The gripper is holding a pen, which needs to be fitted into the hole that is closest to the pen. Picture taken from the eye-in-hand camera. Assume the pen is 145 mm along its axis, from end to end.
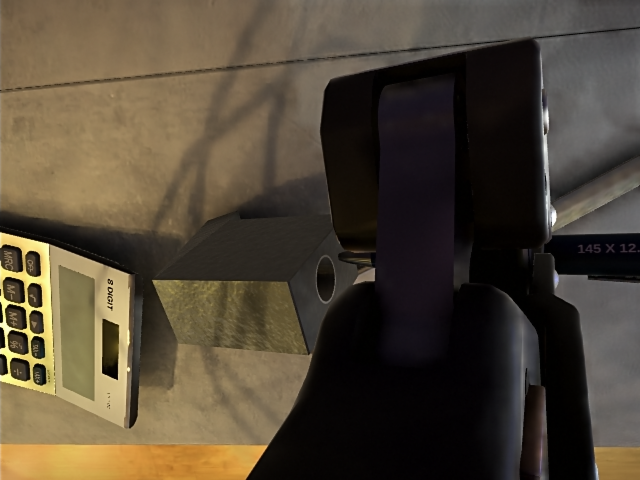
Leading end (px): (339, 256)
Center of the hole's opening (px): (326, 279)
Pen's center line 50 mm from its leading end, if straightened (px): (479, 254)
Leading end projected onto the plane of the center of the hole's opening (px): (328, 257)
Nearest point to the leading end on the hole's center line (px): (337, 279)
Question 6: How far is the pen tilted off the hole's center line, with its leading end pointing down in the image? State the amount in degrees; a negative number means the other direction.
0
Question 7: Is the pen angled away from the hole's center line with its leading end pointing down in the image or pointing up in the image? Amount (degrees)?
0 degrees
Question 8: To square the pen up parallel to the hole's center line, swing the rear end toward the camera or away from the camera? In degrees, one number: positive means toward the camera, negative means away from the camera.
-1
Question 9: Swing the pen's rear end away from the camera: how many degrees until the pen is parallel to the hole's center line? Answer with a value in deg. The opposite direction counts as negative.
1
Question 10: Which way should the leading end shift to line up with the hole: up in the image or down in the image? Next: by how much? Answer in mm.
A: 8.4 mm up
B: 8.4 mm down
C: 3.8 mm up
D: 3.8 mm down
B
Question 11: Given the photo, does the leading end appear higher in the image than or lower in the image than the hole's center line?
Higher
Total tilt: 1 degree
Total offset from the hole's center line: 8.7 mm
